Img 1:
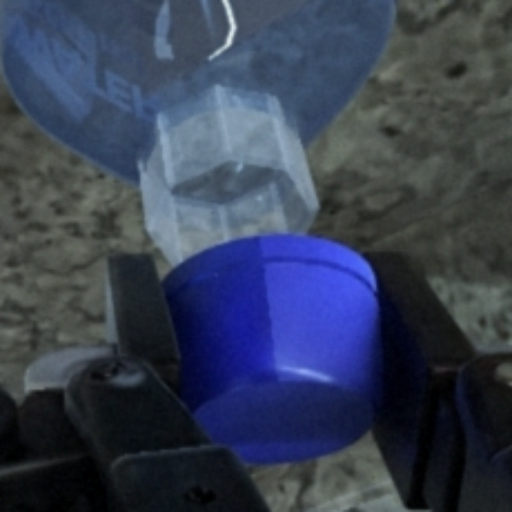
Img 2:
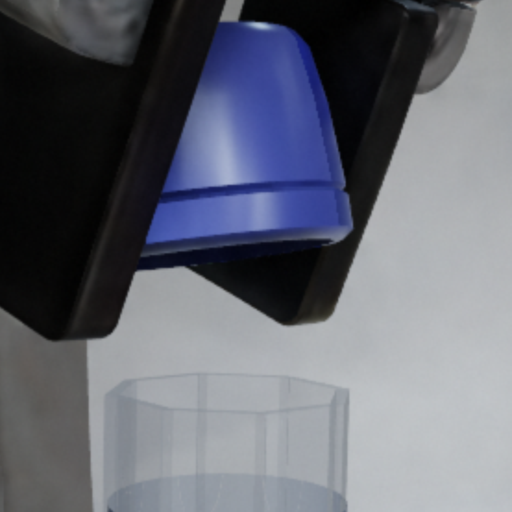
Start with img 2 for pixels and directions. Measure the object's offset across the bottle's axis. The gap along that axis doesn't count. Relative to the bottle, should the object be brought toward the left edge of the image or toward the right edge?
It should be brought toward the right edge.

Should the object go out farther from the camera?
Yes

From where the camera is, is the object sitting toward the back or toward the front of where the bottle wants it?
front

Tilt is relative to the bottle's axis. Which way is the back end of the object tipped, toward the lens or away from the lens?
Away from the lens

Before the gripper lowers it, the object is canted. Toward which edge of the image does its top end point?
Left

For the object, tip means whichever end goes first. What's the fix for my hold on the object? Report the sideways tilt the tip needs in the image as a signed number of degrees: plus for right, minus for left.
-8°

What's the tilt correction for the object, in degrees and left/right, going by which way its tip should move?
8° left
